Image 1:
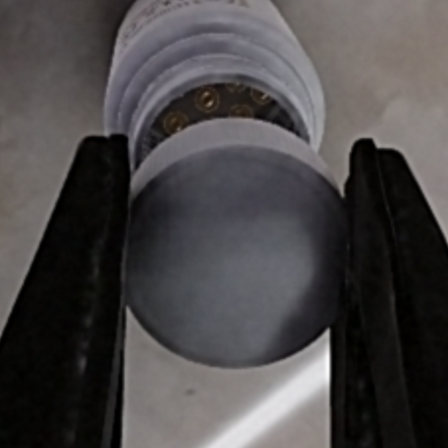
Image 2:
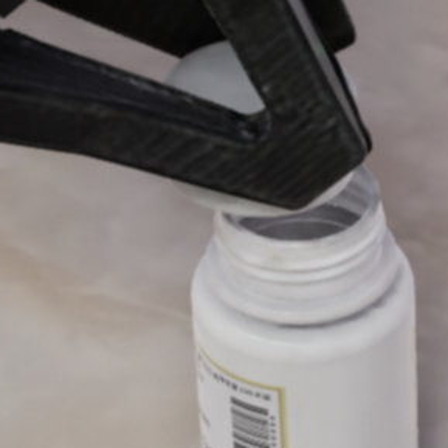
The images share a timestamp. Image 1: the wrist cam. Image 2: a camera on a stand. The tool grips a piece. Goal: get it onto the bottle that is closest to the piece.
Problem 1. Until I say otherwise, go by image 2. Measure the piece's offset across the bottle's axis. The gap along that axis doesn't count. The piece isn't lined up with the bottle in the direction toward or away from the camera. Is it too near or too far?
Too near
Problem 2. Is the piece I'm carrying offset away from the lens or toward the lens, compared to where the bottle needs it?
It's offset toward the lens.
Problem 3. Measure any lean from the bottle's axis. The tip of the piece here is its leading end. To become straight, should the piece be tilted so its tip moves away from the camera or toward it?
It should be tilted so its tip moves away from the camera.
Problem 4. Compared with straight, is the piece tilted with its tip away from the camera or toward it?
It's tilted with its tip toward the camera.
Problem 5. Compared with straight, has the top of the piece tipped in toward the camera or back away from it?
It has tipped 2 degrees back away from the camera.
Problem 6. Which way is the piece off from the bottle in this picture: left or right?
left
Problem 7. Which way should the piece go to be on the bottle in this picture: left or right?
right
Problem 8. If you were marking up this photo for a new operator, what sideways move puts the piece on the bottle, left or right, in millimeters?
Right, 6 mm
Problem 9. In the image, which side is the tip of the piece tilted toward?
Left
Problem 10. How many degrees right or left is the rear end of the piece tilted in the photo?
4° right.
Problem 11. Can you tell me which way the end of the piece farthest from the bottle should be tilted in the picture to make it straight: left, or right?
Left
